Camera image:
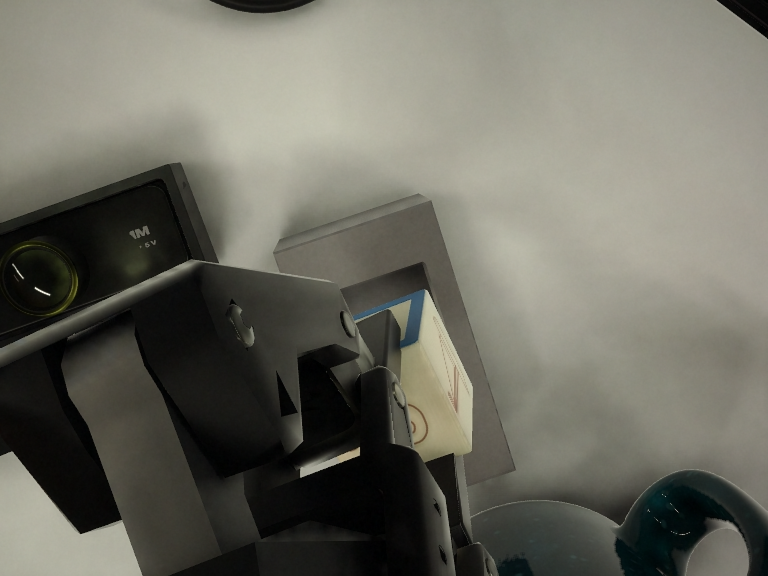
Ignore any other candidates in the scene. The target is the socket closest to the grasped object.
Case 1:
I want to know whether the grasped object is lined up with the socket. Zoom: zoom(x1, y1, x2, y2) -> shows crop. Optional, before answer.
zoom(250, 210, 550, 510)
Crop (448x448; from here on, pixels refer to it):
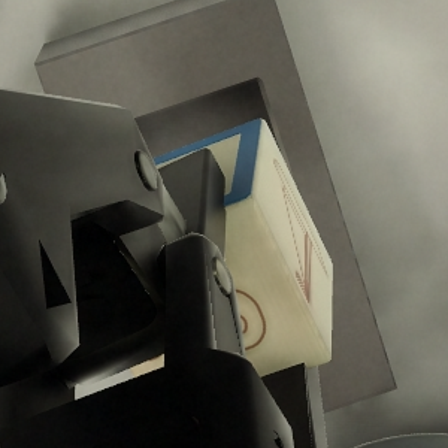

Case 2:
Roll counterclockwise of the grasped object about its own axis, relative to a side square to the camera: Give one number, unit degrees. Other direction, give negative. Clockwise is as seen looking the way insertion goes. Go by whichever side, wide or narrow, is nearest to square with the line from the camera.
34

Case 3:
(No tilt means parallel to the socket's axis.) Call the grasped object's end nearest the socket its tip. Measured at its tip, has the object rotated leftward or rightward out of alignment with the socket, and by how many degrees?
Rightward, 9°

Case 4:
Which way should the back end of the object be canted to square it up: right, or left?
It should be canted right.

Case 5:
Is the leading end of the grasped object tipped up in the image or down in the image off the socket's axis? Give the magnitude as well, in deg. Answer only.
13° up

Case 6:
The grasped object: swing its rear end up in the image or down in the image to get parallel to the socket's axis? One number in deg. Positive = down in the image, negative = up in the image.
-13

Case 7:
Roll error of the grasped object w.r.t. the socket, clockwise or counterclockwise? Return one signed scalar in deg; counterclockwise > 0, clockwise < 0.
6

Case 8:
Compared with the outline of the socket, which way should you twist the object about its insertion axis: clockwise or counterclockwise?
Twist it clockwise.

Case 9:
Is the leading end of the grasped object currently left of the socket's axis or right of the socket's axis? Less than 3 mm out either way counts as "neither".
neither
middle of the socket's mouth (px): (206, 182)
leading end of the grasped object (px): (219, 220)
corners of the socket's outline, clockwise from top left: (99, 129), (260, 75), (311, 234), (153, 287)

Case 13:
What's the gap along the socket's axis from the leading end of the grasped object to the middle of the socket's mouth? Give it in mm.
Unclear from nearly end-on: about 6 to 31 mm. A side view would settle it.
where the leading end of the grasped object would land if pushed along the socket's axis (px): (208, 185)
